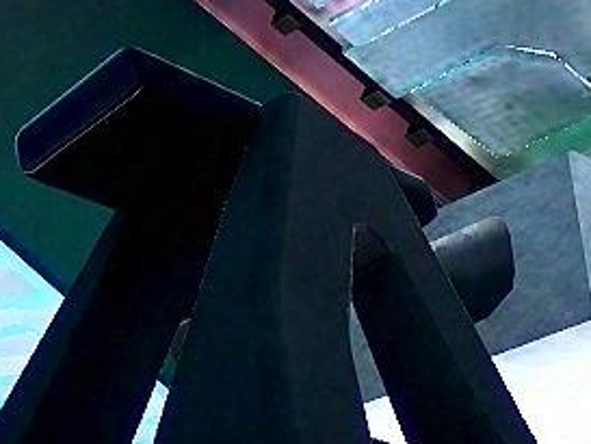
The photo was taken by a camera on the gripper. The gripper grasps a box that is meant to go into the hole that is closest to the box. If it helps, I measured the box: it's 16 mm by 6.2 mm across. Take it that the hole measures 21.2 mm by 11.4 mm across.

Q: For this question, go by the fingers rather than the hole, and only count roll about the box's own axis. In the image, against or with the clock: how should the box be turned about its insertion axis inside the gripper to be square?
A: with the clock
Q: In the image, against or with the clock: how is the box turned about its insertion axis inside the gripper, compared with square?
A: against the clock
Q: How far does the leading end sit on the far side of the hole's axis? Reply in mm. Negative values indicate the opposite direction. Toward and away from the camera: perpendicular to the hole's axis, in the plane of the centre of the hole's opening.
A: -1
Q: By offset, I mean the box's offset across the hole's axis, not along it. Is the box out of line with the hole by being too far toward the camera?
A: Yes
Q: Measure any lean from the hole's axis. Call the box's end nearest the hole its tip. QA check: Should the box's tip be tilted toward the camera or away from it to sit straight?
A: The tip should be tilted 5° toward the camera.
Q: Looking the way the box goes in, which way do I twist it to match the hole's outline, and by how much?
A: Clockwise, 12°
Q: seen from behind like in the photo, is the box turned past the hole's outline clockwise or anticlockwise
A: anticlockwise
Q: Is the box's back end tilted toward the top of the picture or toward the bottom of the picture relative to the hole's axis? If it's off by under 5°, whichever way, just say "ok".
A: ok
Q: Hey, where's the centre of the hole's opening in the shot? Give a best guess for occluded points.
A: [437, 287]
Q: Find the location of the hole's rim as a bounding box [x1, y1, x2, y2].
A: [365, 218, 514, 350]
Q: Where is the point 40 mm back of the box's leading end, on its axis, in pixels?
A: [118, 128]
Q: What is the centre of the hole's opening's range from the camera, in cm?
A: 18.5 cm
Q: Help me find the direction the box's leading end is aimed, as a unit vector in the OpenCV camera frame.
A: [0.63, 0.33, 0.70]
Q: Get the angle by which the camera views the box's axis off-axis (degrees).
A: 40°
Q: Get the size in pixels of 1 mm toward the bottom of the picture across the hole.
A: 9.0
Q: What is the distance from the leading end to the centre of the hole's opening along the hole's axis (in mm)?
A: 12 mm
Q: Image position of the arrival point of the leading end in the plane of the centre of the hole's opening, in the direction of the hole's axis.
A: [452, 265]
